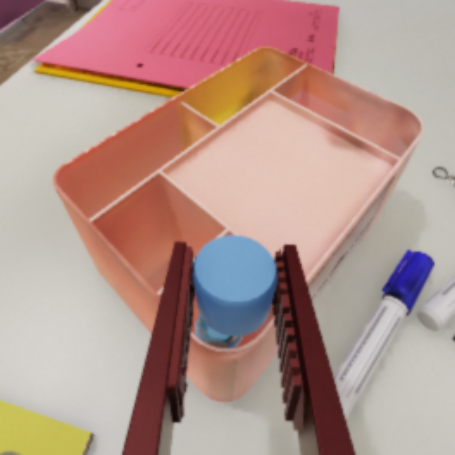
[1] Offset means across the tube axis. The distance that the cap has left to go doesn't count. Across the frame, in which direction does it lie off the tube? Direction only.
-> right
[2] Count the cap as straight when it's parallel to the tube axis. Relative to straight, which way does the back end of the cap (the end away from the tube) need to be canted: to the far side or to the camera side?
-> Camera side
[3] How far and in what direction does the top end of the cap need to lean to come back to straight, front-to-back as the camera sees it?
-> 12° toward the camera
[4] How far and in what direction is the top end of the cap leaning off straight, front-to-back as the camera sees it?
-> 12° away from the camera
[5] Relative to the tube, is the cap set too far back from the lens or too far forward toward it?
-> Too far forward toward the lens, 8.8 mm.
